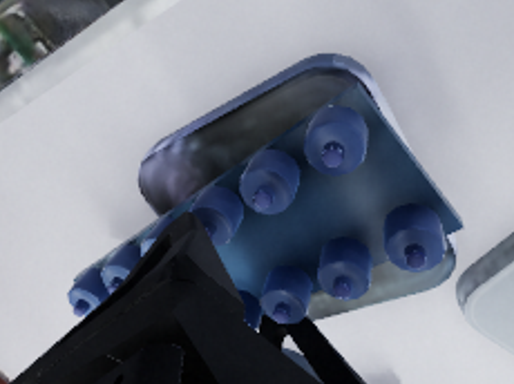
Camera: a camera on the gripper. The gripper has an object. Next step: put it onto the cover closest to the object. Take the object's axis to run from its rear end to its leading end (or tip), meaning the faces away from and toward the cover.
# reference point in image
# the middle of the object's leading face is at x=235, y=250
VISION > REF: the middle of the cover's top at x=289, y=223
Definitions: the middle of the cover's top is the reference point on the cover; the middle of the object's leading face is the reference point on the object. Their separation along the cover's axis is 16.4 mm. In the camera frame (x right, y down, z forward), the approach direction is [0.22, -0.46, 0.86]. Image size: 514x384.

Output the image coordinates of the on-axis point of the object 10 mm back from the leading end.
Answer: x=228, y=265
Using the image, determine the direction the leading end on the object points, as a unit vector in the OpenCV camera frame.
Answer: [0.26, -0.46, 0.85]
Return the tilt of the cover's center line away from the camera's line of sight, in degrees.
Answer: 36.3
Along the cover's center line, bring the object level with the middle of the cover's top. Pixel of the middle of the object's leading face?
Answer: x=244, y=228
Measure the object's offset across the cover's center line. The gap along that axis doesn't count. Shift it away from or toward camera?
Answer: Toward
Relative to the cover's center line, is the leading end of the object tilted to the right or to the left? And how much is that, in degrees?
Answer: 1.9° right
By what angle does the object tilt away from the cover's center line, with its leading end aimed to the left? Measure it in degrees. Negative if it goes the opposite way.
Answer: -1.9
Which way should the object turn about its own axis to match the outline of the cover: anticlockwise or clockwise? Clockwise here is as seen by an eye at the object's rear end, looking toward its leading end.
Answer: Clockwise
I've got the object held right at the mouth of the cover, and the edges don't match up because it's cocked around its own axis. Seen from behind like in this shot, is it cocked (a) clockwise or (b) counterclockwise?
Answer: b
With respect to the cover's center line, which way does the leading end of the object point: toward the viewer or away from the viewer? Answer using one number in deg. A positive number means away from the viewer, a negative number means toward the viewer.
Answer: -0.9
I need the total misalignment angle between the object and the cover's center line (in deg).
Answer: 2.1
